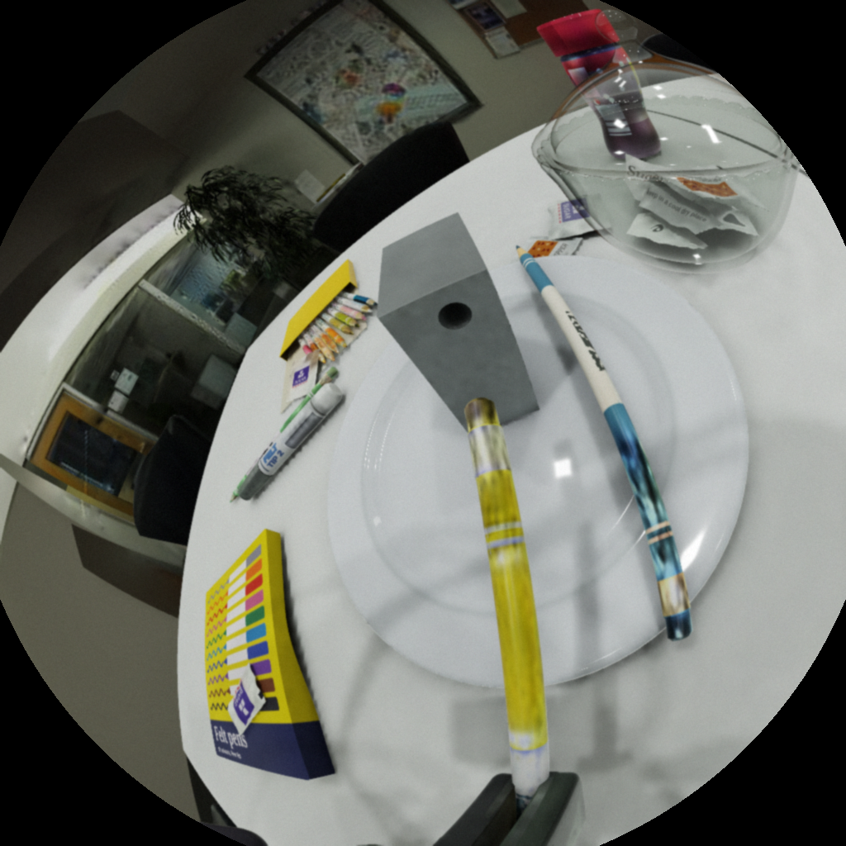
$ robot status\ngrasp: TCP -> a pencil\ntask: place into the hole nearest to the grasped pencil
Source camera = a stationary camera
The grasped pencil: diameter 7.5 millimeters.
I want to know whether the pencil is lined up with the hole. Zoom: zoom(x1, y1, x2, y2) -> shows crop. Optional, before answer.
zoom(280, 260, 620, 600)
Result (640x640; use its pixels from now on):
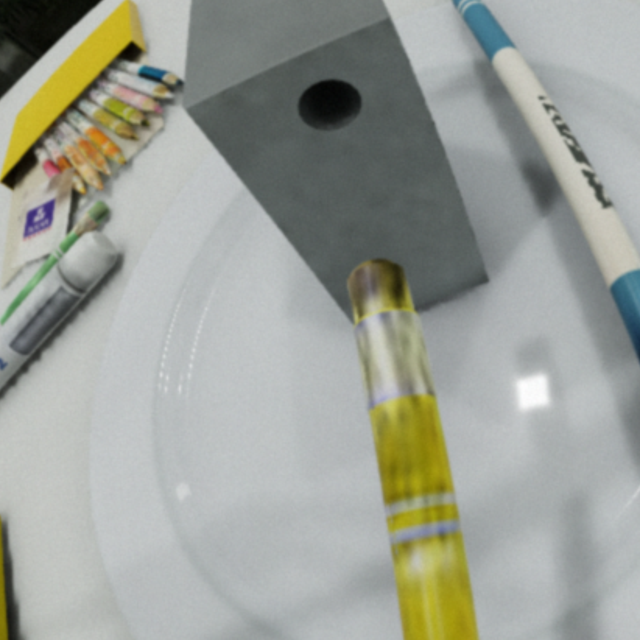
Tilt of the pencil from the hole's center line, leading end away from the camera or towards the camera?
Towards
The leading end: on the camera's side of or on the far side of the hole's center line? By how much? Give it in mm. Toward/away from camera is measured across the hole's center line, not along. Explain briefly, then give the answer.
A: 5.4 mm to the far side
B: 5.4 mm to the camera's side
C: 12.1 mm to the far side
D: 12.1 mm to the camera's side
Leading end at x=374, y=270, hole at x=330, y=105
Gap along the axis ≈ 25.4 mm
Pushed straight in, it lands at x=343, y=133
Its miss has a component of 29.3 px away from the camera
Scale that way ≈ 5.47 px/mm
Offset = 29.3 / 5.47 = 5.4 mm
Answer: A
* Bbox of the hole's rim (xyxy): [298, 79, 361, 130]
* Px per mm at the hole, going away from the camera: 5.7
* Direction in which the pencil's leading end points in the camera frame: [-0.10, -0.88, 0.47]
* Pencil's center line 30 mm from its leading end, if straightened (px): x=421, y=527
